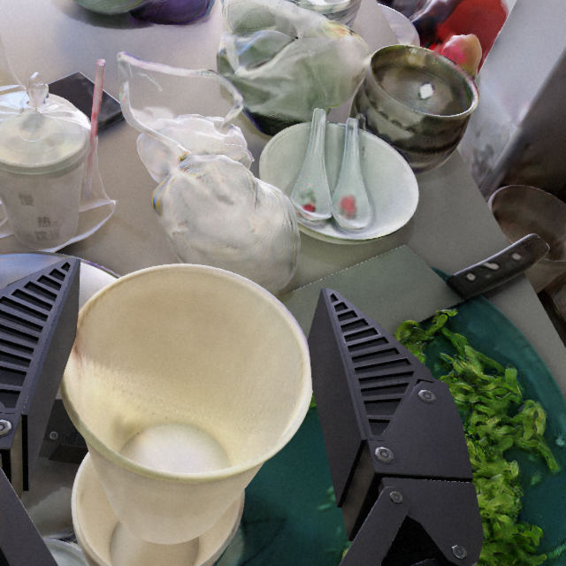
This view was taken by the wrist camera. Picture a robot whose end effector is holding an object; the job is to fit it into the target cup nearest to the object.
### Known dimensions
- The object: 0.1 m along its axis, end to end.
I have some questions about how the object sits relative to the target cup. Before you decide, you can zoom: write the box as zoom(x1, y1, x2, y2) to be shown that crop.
zoom(0, 246, 320, 566)
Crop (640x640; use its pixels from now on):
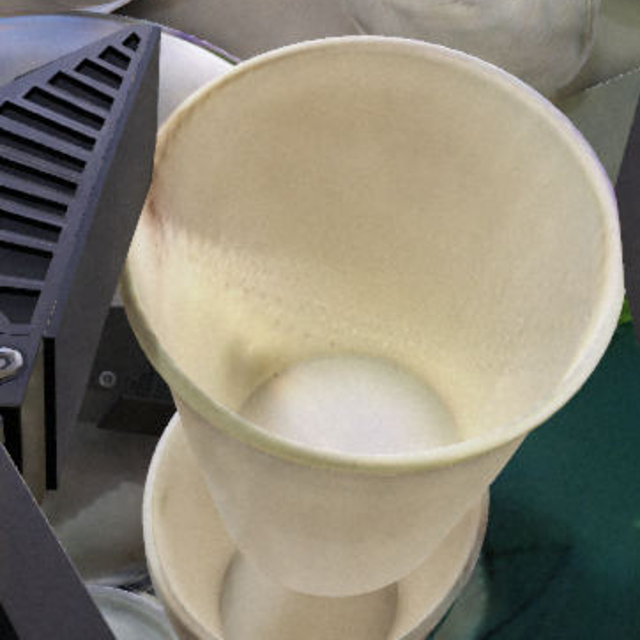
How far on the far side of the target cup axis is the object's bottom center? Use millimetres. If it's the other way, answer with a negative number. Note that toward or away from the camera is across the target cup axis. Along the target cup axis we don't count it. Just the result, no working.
-4.5
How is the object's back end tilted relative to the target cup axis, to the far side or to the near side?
Far side
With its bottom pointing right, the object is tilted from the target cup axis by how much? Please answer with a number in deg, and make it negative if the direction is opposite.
-0.1
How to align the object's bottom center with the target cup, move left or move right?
Left
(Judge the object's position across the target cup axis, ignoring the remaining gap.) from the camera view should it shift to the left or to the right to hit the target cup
to the left
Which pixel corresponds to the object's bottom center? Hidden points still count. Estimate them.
(341, 473)
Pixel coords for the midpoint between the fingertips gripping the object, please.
(400, 95)
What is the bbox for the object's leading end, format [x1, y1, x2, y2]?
[215, 362, 460, 598]
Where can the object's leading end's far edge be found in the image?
(356, 363)
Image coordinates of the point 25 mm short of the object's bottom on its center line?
(349, 424)
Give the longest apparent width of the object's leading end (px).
246 px
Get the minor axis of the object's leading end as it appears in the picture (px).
233 px
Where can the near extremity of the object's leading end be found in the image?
(323, 598)
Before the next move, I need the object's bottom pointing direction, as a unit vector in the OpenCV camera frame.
[-0.20, 0.63, 0.75]
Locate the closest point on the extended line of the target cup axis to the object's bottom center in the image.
(326, 451)
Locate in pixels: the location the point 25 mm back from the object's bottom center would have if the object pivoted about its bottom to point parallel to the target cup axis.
(348, 431)
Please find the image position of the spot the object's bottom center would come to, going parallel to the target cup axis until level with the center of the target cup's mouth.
(334, 511)
